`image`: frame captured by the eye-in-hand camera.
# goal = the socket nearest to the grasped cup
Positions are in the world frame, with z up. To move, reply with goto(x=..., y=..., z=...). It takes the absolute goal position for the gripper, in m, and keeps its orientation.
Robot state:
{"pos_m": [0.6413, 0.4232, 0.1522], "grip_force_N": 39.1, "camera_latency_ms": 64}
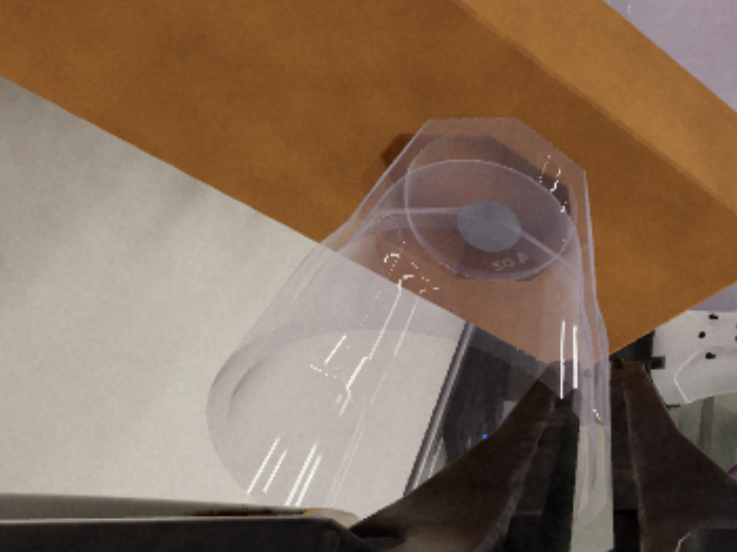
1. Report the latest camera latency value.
64 ms
